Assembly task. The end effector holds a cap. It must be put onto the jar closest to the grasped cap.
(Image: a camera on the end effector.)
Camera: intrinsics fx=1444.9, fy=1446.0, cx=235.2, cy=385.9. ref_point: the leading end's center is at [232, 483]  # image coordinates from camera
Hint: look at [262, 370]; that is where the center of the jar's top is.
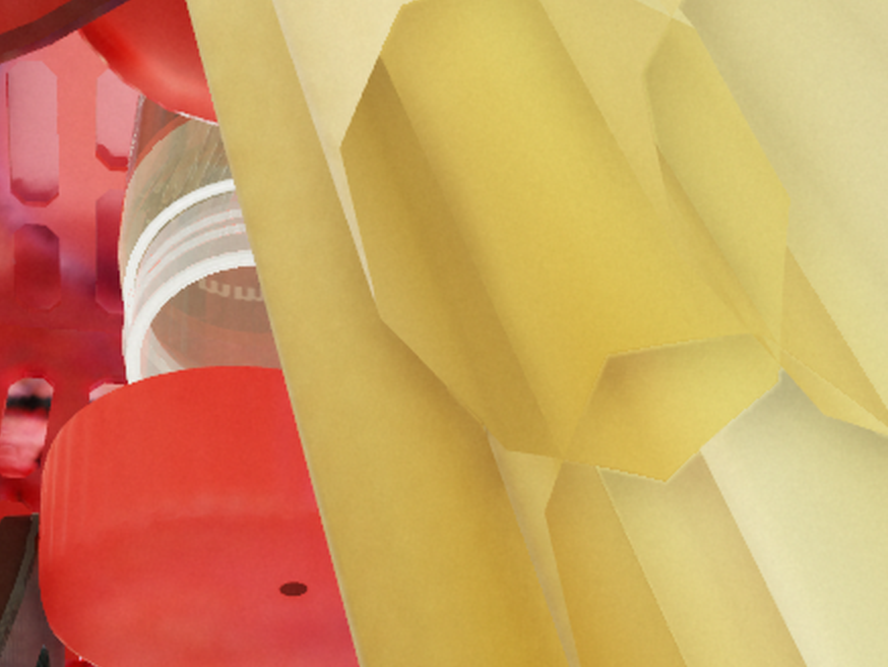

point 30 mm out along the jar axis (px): [263, 535]
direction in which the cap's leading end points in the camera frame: [0.00, -0.79, 0.62]
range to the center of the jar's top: 18.2 cm
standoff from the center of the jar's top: 22 mm
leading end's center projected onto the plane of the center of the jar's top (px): [234, 368]

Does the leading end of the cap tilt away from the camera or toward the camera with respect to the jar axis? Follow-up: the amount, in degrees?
toward, 14°

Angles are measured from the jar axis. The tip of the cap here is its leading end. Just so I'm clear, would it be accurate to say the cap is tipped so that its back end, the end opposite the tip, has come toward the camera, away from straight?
No
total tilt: 14°
